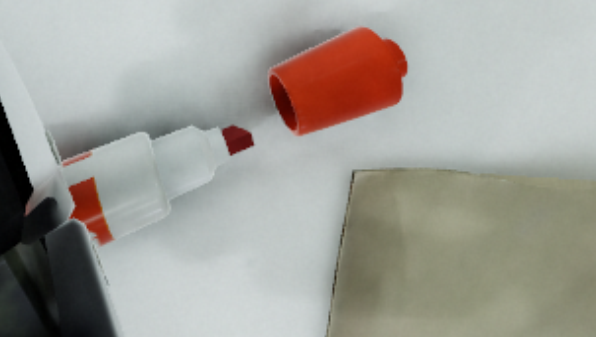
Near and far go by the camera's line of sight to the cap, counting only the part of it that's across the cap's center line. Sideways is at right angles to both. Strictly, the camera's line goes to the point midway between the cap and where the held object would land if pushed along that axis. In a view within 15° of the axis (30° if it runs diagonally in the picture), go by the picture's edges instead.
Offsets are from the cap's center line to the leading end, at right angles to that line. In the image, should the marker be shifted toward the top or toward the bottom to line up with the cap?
Toward the top
